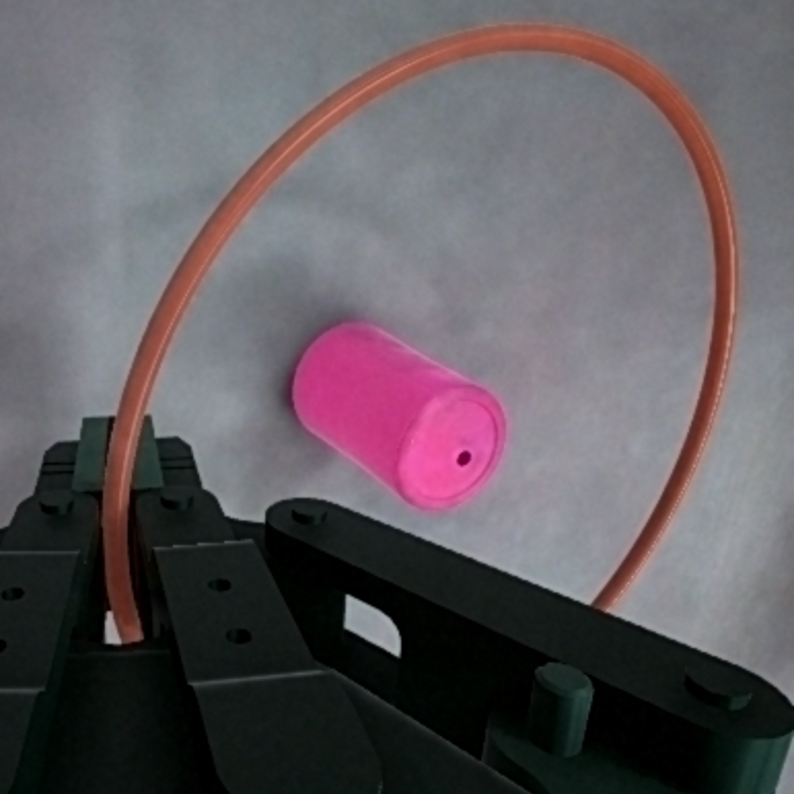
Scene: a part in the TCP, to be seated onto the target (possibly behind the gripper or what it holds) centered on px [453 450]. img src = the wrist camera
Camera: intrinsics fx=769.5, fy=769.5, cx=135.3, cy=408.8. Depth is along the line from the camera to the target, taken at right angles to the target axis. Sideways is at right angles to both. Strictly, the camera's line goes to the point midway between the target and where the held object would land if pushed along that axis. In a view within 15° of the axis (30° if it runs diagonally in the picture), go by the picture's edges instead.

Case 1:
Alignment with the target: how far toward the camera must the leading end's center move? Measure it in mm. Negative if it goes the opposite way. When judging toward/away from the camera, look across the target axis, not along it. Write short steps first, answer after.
Leading end at (457, 451), target at (453, 450)
Gap along the axis ≈ 8.7 mm
Pushed straight on, it lands at (427, 435)
Its miss has a component of 30.1 px toward the camera
Scale that way ≈ 3.69 px/mm
Offset = 30.1 / 3.69 = 8.2 mm
So: -8.2

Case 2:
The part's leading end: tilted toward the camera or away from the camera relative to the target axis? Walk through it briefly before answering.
If it were straight, the part would be seen about 47° from end-on
It's seen about 52° from end-on
Its back end leans 52 - 47 = 5° away from the camera, so its leading end points toward the camera
So: Toward

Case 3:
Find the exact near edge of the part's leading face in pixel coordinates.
(158, 288)

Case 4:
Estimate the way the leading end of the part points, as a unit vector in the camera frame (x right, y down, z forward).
[-0.40, -0.33, 0.86]
